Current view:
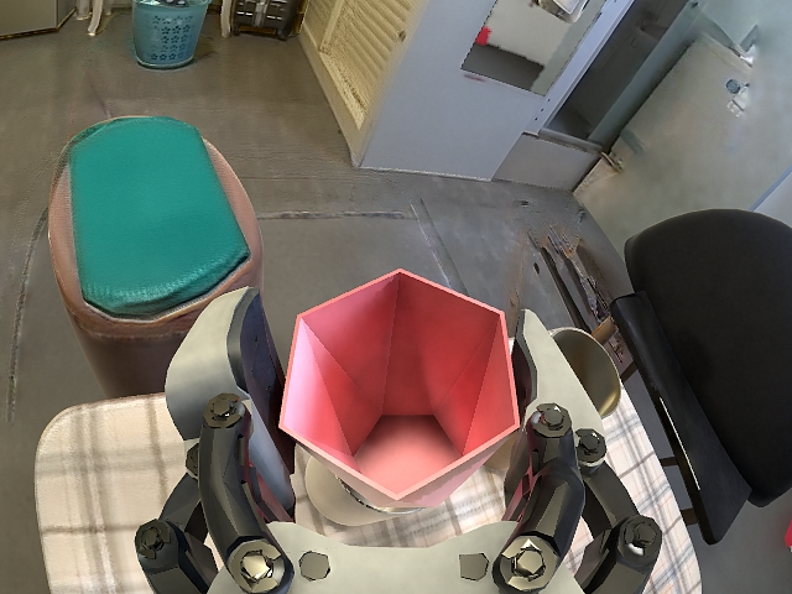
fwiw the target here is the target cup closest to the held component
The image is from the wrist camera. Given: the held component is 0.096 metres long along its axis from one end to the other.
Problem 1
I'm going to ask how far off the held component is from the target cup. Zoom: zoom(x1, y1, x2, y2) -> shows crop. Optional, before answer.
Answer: zoom(260, 124, 730, 594)
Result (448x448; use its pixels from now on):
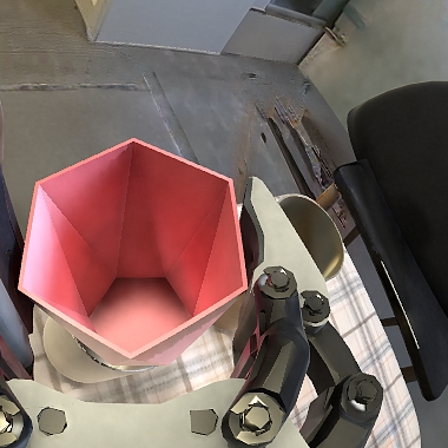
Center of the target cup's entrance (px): (128, 308)
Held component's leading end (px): (140, 320)
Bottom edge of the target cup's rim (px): (128, 370)
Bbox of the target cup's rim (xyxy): [66, 251, 184, 370]
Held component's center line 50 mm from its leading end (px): (137, 287)
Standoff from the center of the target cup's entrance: 19 mm
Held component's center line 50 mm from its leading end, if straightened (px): (187, 290)
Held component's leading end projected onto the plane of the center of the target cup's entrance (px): (127, 328)
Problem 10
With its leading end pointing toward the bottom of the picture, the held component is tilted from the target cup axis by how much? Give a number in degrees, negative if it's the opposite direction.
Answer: +1
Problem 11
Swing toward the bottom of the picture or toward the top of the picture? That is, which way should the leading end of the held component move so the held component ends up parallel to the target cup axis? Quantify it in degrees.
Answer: Up, 1 degree
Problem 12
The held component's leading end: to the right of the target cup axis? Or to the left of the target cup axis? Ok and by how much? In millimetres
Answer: Left, 1 mm
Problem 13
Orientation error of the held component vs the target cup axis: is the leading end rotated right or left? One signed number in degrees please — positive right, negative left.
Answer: +24
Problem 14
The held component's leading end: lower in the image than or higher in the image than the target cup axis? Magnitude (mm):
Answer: Lower, 11 mm
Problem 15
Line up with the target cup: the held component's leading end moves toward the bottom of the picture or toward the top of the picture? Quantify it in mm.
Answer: Up, 11 mm
